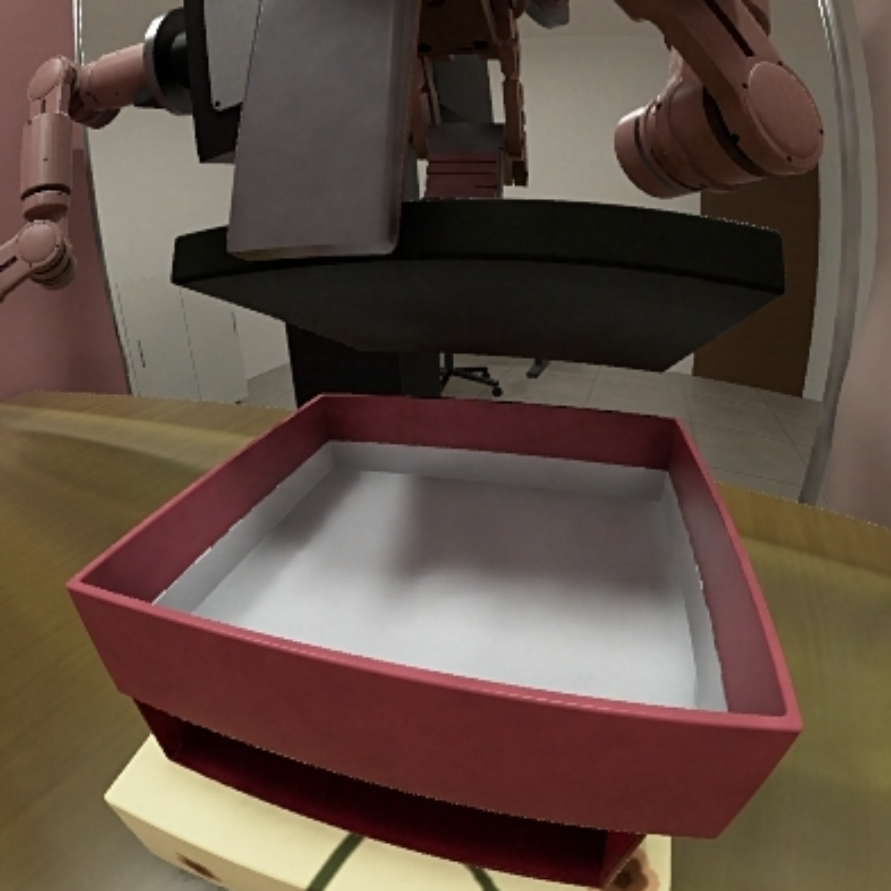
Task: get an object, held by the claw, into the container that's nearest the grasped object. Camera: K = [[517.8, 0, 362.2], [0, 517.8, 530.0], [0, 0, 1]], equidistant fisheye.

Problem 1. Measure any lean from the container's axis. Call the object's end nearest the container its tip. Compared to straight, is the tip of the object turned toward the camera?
Yes
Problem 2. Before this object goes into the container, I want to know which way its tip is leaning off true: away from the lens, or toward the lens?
Toward the lens
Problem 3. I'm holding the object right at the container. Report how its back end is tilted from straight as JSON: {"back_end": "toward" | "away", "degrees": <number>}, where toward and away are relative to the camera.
{"back_end": "away", "degrees": 20.4}
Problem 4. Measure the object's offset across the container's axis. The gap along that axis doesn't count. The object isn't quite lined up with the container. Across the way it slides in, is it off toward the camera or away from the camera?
away
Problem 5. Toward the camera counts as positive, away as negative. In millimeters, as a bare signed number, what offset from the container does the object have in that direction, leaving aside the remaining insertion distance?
-24.9
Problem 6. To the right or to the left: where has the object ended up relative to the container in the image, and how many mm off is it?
To the right, 5.9 mm
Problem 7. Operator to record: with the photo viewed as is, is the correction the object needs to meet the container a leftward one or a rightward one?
Leftward
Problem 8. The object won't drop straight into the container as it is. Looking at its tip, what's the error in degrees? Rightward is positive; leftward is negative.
-4.6°
